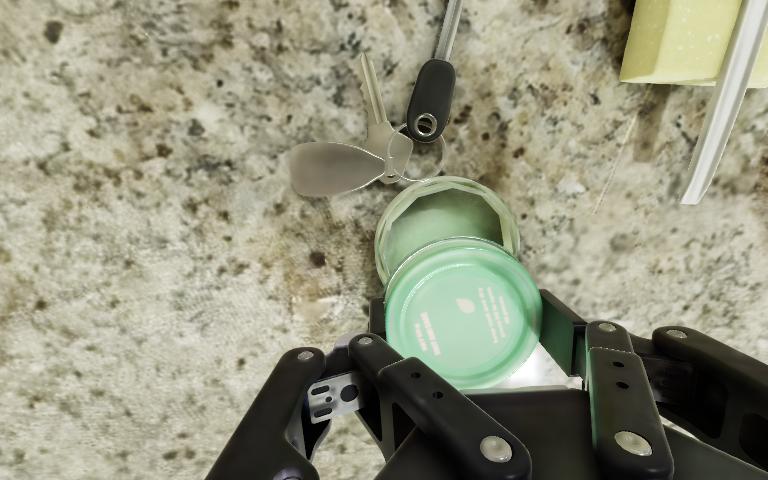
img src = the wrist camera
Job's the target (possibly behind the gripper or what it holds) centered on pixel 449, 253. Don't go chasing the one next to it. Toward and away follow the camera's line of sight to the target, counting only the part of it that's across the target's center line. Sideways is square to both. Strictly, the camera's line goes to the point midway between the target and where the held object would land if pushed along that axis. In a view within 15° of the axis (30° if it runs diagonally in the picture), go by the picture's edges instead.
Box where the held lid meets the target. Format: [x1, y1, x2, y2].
[240, 70, 650, 480]
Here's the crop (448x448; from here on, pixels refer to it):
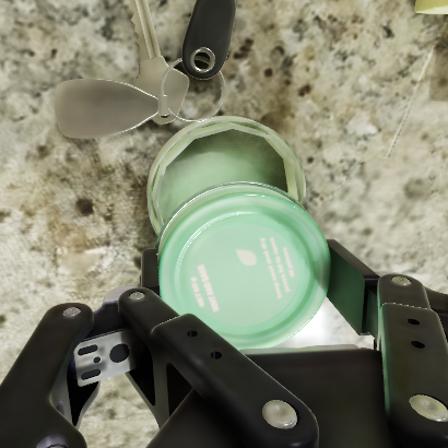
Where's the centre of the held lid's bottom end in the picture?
(237, 262)
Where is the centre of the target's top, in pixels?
(228, 200)
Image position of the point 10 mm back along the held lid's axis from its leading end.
(242, 272)
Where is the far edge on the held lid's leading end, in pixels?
(275, 325)
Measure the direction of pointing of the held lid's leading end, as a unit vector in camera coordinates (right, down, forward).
[-0.01, -0.23, 0.97]
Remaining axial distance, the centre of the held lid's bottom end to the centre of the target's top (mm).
3.8 mm
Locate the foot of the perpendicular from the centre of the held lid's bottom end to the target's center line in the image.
(230, 203)
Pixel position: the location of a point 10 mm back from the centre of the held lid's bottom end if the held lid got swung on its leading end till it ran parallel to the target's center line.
(243, 274)
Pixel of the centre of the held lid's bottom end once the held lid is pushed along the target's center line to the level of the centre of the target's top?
(234, 257)
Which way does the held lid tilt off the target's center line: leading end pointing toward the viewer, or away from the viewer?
Away
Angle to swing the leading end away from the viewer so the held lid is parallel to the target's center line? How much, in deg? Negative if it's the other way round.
-5.4
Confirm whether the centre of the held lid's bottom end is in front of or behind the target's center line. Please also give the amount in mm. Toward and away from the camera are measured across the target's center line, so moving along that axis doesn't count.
25.5 mm behind
